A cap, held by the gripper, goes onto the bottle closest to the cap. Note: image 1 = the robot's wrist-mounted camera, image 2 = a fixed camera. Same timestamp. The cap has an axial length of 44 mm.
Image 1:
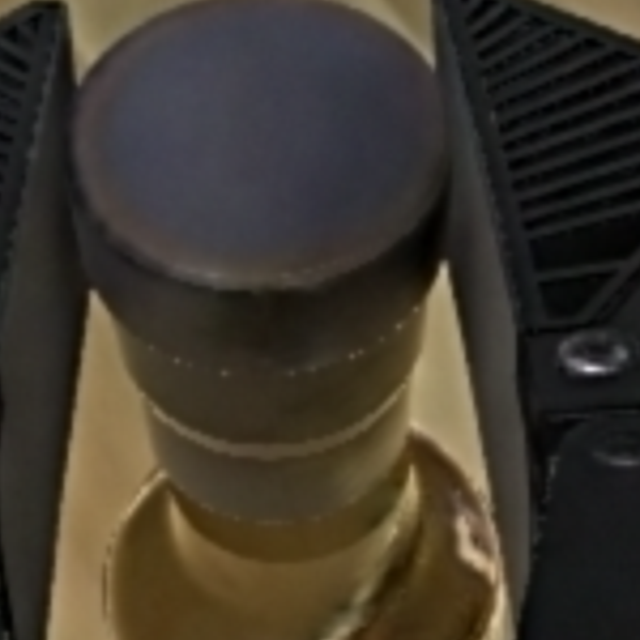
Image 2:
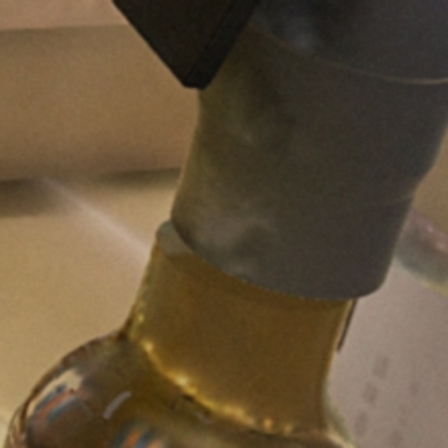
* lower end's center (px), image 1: (277, 409)
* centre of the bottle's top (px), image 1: (288, 452)
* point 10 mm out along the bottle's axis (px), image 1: (282, 403)
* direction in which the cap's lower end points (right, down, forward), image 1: [0.07, 0.71, 0.70]
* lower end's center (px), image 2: (277, 247)
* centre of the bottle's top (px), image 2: (256, 262)
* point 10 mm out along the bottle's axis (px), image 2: (280, 187)
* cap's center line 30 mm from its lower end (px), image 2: (350, 20)
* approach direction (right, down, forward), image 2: [-0.29, 0.87, 0.40]
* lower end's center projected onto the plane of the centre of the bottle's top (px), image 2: (268, 274)
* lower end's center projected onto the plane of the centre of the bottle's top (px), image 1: (279, 427)
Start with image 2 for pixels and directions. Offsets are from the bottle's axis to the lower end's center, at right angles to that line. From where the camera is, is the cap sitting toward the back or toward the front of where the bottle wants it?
front
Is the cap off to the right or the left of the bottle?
It's off to the right.
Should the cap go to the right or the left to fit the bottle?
It should go to the left.
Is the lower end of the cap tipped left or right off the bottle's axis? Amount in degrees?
0°
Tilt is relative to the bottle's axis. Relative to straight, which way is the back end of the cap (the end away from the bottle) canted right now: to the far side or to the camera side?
Camera side
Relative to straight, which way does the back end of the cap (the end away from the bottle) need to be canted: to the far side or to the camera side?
Far side
